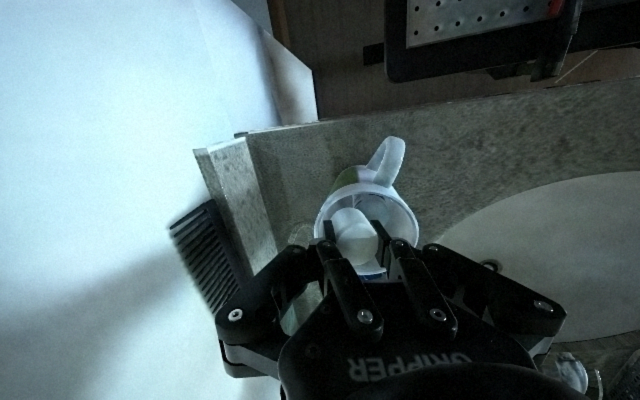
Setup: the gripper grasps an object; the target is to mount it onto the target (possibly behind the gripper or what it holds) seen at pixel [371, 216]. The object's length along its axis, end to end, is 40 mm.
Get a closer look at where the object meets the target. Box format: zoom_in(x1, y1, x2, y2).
zoom_in(280, 150, 410, 280)
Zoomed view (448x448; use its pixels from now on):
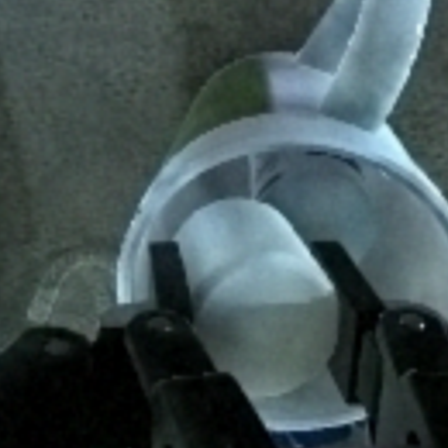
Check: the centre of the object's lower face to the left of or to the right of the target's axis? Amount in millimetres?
22 mm left
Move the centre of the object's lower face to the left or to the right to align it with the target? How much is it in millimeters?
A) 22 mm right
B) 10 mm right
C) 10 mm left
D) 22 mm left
A
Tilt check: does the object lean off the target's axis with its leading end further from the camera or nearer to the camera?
further
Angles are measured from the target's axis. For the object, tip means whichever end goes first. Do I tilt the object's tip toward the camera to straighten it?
Yes.
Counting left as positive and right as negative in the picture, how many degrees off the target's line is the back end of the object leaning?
-10.6°
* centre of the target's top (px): [313, 228]
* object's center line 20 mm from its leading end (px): [246, 290]
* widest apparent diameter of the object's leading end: 131 px
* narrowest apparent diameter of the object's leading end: 119 px
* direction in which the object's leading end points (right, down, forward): [-0.02, -0.25, 0.97]
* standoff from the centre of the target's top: 17 mm
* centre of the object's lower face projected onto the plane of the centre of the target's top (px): [234, 228]
